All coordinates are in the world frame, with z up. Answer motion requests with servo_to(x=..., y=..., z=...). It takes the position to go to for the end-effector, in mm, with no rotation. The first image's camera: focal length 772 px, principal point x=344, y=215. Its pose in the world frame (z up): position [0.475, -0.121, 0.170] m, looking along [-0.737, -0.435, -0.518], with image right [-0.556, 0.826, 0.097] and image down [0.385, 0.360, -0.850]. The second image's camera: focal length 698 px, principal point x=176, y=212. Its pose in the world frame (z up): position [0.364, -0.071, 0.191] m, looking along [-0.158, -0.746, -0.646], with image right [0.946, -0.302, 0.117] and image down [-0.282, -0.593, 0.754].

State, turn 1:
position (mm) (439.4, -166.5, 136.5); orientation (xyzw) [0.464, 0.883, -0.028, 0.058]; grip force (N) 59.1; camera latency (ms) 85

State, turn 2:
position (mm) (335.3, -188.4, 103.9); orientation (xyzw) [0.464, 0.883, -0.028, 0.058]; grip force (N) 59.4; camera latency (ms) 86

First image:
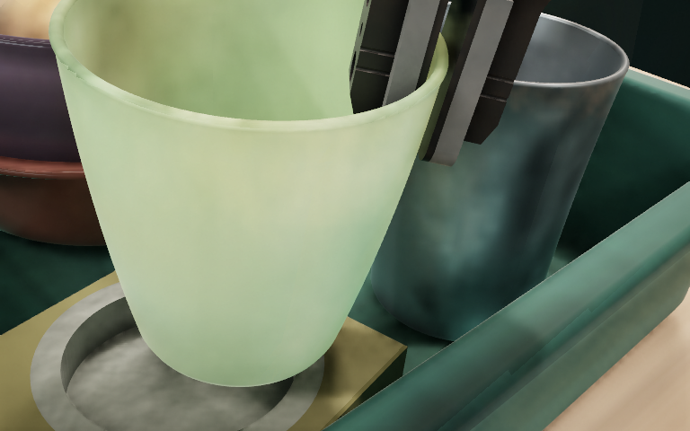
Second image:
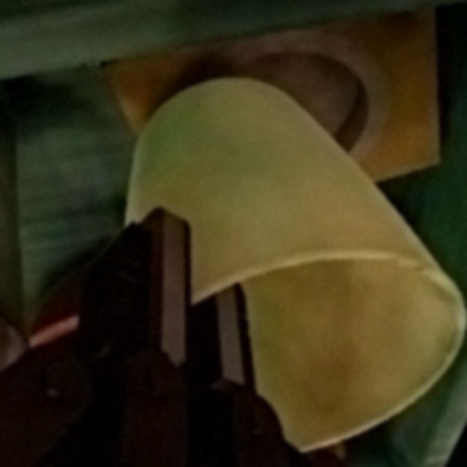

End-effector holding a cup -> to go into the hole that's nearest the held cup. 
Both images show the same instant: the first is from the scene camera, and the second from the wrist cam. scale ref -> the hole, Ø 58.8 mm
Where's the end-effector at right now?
(335.3, -188.4, 103.9)
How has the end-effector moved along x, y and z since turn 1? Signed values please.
(-104.1, -21.9, -32.6)
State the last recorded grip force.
59.4 N
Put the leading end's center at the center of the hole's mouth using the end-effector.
servo_to(x=353.2, y=-192.1, z=99.2)
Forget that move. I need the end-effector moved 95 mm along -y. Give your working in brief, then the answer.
Now at (335.3, -188.4, 103.9)
Move by (0.0, -95.0, 0.0)
x: 335.3 + 0.0 = 335.3
y: -188.4 - 95.0 = -283.4
z: 103.9 + 0.0 = 103.9
=> servo_to(x=335.3, y=-283.4, z=103.9)
